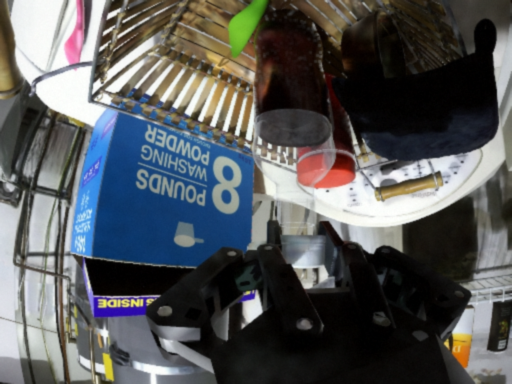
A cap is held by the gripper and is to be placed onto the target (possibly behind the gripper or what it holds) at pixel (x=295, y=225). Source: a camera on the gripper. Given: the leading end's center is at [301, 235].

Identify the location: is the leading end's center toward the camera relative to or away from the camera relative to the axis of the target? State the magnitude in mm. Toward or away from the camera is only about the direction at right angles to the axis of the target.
Can't tell exactly from this view: somewhere between 21.0 mm toward and 1.0 mm toward. A closer look or another angle would help.
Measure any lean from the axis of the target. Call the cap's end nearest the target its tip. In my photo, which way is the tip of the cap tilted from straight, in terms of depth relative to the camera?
Toward the camera
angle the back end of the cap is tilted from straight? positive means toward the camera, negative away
-4°
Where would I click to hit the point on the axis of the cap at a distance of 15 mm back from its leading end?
[300, 258]
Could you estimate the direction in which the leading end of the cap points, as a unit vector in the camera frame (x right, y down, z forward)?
[0.04, -0.98, 0.20]
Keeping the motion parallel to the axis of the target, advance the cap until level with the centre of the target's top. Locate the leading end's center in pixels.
[301, 223]
